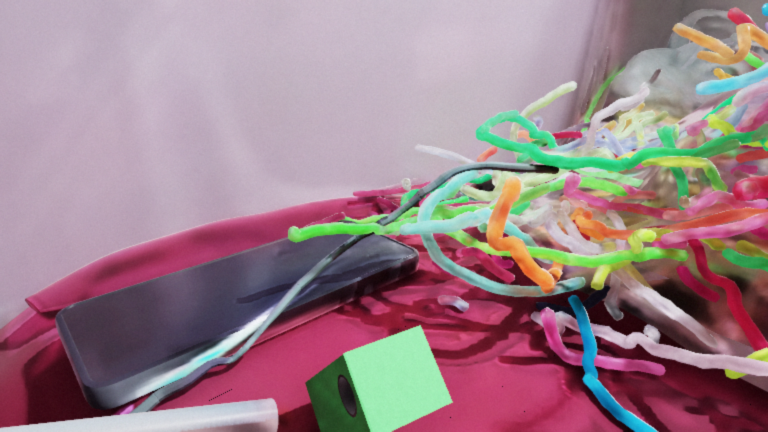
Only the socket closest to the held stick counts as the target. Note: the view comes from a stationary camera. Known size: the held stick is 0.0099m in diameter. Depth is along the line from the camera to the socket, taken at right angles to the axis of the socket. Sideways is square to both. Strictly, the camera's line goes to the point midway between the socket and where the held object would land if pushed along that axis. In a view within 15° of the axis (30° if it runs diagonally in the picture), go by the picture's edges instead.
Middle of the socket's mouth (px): (346, 395)
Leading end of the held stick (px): (271, 417)
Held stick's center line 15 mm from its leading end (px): (214, 425)
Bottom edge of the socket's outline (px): (353, 414)
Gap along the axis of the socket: 21 mm
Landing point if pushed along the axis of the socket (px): (342, 389)
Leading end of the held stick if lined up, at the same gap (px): (275, 425)
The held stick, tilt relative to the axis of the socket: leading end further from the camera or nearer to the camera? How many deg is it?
11 degrees further
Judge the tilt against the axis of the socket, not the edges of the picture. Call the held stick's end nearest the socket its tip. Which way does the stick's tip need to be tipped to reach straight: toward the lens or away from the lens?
Toward the lens, by 11°.
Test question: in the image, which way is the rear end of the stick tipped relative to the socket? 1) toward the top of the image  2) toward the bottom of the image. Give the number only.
1
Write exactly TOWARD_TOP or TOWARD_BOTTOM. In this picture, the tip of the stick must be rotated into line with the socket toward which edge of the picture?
TOWARD_TOP
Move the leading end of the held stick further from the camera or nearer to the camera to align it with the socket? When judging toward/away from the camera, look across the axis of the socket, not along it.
Nearer
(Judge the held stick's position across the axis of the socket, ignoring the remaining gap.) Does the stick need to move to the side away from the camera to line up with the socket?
No
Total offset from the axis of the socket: 3 mm
